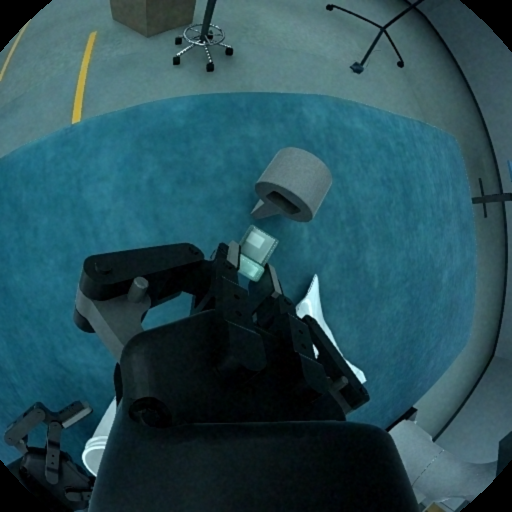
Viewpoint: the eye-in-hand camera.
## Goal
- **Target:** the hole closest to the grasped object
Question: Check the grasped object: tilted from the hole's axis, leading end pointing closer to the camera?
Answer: yes
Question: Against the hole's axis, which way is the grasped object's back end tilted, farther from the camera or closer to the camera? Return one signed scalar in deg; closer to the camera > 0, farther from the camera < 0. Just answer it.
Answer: -5
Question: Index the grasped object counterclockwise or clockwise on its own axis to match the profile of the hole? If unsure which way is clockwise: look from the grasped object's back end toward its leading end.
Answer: clockwise
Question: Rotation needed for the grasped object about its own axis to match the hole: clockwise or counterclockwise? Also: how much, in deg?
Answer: 15 degrees clockwise
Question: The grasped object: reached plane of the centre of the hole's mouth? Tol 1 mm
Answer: no
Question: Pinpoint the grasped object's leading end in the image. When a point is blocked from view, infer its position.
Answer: (264, 233)
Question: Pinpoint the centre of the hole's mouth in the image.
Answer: (283, 203)
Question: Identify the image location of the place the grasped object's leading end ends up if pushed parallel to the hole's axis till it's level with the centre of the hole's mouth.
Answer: (283, 202)
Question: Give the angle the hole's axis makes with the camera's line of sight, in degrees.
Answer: 67
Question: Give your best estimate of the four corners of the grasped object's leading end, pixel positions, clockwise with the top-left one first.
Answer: (251, 223), (279, 240), (276, 243), (250, 227)
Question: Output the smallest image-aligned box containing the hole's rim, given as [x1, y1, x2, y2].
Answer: [264, 189, 302, 215]
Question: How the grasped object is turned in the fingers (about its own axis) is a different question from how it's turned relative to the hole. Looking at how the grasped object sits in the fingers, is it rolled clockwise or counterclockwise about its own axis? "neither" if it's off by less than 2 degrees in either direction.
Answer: counterclockwise
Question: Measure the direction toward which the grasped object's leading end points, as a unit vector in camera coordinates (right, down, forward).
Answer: [0.51, -0.86, 0.05]
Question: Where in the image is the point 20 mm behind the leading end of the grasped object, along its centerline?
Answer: (249, 258)
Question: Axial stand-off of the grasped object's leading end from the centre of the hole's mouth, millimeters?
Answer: 28.1 mm
